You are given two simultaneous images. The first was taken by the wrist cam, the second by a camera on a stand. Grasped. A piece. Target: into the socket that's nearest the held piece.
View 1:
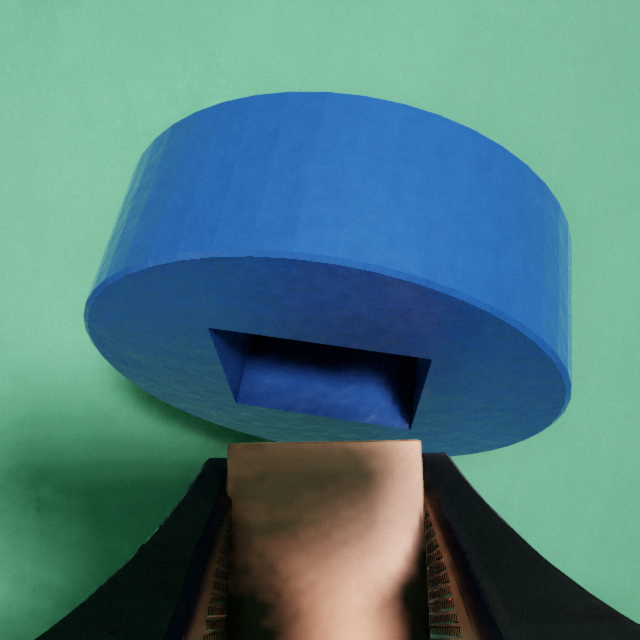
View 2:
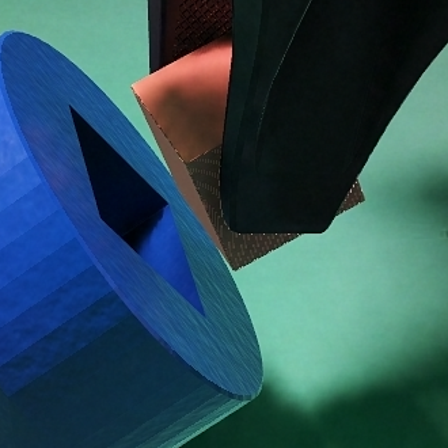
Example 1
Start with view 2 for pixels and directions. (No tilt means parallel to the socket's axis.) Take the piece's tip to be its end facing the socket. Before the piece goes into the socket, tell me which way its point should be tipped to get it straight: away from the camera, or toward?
Away
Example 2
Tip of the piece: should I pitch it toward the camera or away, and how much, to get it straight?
Away, 18°
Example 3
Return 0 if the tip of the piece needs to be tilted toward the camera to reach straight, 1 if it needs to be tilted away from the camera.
1
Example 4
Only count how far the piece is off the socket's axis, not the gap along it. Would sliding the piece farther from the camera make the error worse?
Yes
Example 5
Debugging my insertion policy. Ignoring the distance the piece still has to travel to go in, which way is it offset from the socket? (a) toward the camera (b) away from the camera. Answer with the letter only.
b
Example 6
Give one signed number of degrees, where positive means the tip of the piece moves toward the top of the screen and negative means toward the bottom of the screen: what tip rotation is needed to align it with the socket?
-6
